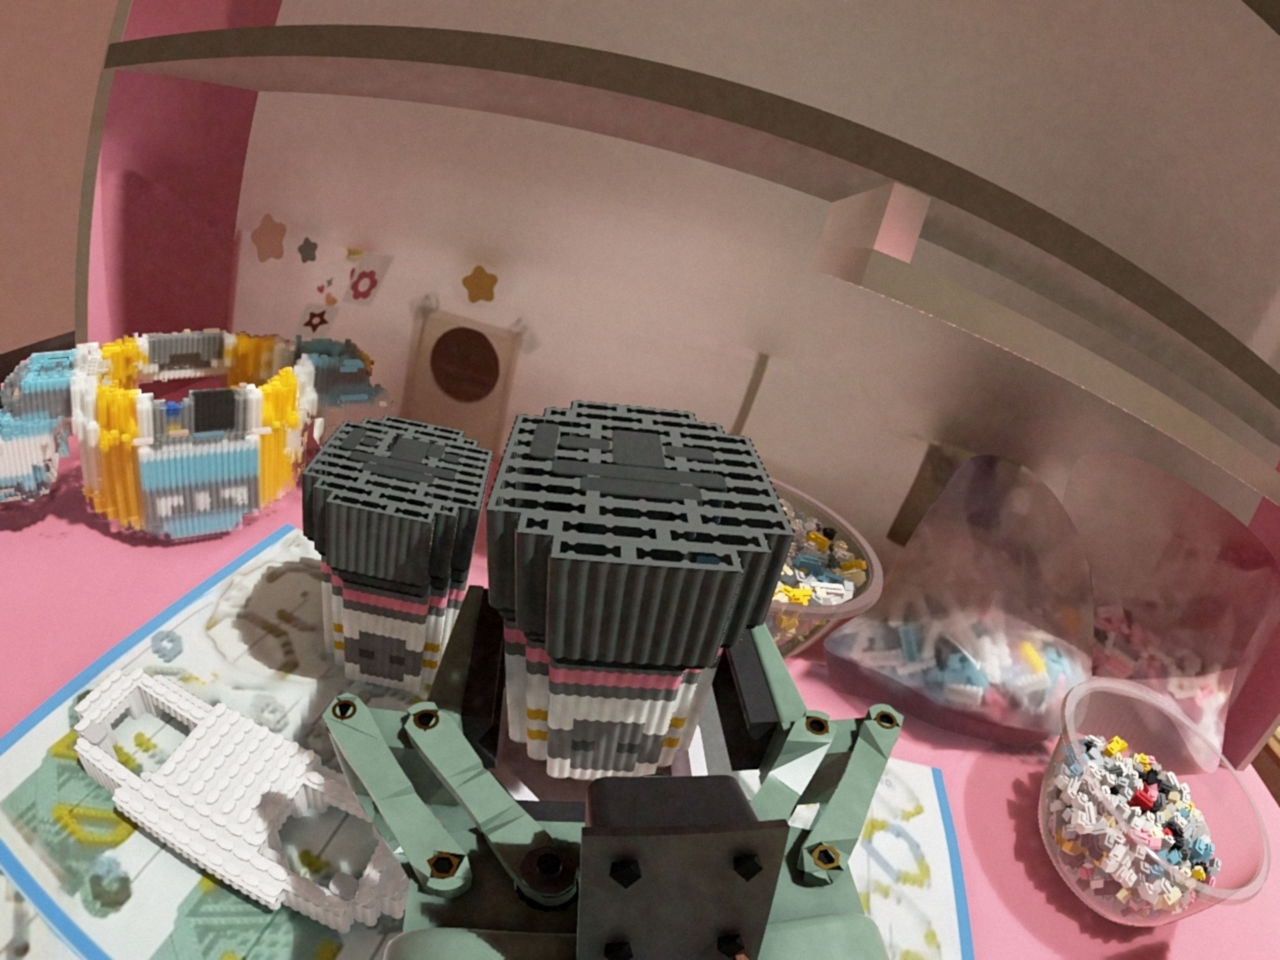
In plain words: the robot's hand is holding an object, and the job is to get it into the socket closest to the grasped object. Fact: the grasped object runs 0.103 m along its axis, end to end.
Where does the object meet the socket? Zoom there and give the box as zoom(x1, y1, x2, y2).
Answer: zoom(280, 280, 910, 910)
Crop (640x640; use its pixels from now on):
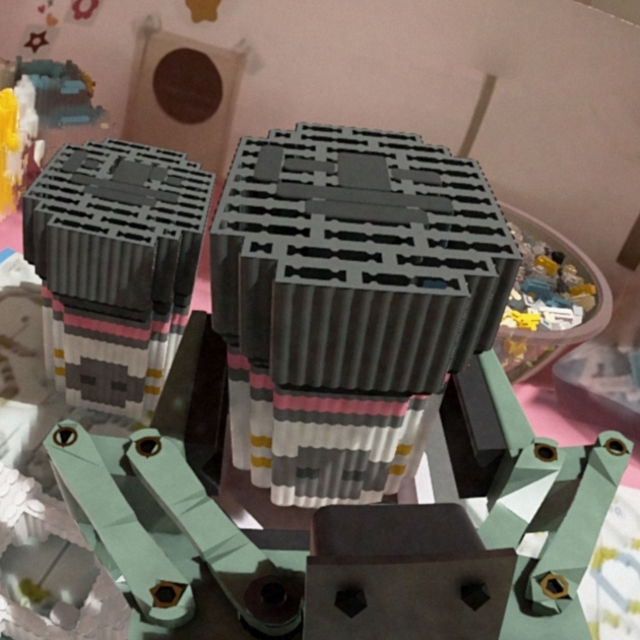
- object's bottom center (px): (325, 447)
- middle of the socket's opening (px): (324, 473)
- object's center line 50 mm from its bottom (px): (339, 338)
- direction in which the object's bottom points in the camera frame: [-0.13, 0.88, 0.47]
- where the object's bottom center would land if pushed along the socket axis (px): (320, 459)

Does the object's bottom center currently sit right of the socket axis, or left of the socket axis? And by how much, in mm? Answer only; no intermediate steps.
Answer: left, 3.0 mm

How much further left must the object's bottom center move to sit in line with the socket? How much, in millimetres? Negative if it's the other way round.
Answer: -3.0

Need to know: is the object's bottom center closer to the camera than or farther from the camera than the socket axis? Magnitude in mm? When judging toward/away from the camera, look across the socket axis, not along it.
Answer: farther, 5.3 mm

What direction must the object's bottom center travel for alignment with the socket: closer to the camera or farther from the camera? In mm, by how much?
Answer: closer, 5.3 mm

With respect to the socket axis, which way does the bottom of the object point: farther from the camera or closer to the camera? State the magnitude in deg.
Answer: farther, 5°

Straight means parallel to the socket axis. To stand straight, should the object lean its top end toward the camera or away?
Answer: away

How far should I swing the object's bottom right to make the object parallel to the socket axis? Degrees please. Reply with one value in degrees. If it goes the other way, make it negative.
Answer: -8

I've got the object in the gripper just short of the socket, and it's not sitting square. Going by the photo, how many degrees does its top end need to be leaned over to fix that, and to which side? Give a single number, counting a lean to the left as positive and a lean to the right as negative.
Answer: -8°
